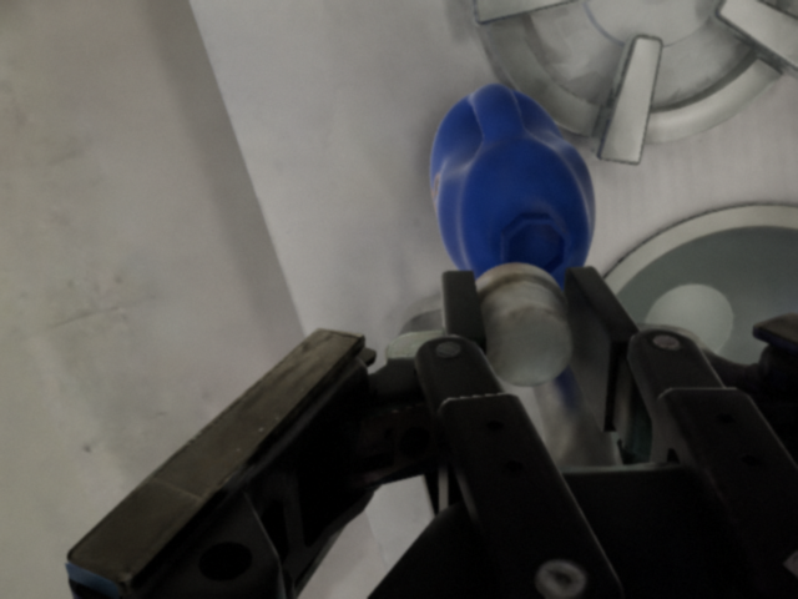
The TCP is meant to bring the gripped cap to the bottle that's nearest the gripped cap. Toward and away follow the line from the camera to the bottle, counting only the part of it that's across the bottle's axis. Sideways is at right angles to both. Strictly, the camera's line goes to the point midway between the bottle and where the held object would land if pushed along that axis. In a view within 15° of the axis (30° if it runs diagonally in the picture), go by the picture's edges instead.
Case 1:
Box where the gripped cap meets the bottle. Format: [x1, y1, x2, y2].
[350, 150, 590, 390]
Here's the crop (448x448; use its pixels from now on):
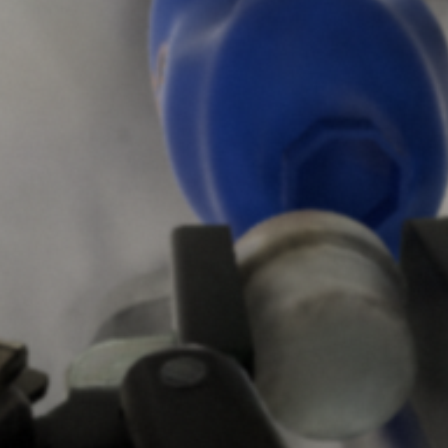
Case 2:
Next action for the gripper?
Shift the gripped cap 12 mm to the right and 1 mm toward the viewer. Then push it straight on.
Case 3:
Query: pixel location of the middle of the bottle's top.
[348, 189]
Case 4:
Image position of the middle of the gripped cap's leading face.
[305, 298]
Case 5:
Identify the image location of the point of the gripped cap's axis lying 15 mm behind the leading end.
[323, 341]
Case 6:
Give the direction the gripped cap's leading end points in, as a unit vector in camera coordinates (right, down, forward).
[0.00, -0.34, 0.94]
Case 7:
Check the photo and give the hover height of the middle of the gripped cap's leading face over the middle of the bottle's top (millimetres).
31
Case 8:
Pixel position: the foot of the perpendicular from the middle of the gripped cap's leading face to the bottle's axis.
[386, 257]
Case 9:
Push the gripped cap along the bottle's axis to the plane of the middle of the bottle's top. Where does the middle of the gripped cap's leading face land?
[279, 224]
